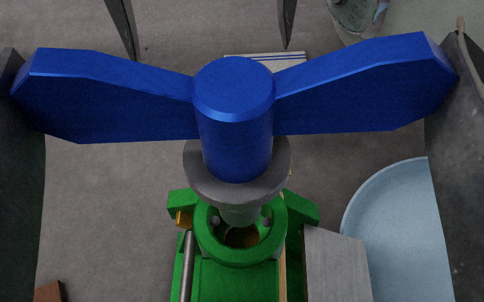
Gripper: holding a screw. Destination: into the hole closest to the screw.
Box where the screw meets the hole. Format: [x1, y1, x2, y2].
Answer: [130, 110, 310, 290]
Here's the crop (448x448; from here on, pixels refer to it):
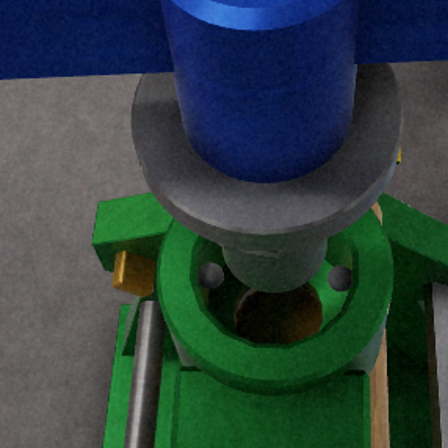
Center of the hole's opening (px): (274, 265)
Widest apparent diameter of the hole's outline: 160 px
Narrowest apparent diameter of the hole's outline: 148 px
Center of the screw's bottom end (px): (274, 248)
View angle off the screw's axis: 24°
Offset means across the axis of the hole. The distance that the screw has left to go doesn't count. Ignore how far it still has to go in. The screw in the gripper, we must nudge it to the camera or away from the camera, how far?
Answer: Away from the camera, 2.0 mm.
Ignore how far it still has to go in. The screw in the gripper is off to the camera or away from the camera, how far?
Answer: To the camera, 2.0 mm.
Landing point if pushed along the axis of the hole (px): (276, 279)
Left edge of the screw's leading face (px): (223, 251)
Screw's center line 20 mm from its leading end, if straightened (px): (269, 164)
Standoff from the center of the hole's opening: 9.7 mm
